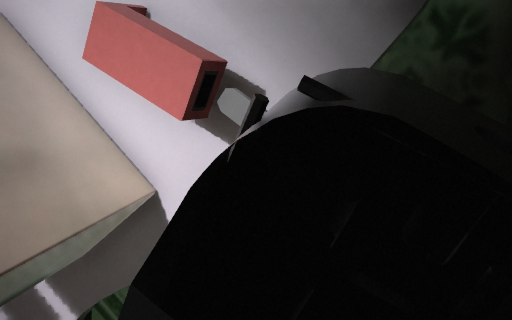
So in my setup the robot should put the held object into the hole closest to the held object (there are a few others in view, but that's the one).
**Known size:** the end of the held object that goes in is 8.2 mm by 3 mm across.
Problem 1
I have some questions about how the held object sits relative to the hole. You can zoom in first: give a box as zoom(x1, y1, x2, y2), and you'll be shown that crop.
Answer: zoom(160, 30, 260, 130)
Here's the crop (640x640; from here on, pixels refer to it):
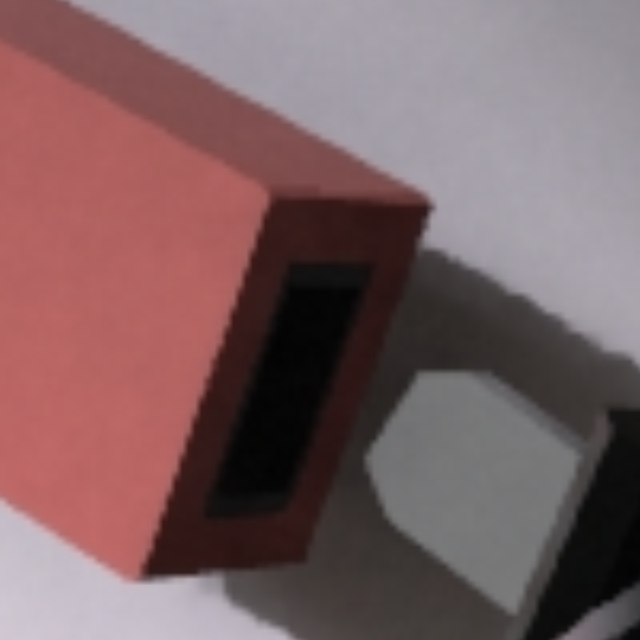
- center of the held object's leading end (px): (399, 416)
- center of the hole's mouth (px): (288, 391)
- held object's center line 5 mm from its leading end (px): (477, 475)
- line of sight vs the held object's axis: 64°
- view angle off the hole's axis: 58°
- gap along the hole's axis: 5.9 mm
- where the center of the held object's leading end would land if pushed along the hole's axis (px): (304, 361)
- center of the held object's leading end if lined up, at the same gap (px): (382, 447)
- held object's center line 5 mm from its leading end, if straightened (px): (480, 463)
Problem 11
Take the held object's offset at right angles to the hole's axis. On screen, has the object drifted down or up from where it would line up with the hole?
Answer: Up
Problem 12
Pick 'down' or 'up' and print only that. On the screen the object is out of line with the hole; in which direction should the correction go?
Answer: down
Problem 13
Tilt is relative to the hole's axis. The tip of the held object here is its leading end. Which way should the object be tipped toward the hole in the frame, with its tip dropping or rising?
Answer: dropping
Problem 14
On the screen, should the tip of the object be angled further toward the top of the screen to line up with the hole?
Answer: No
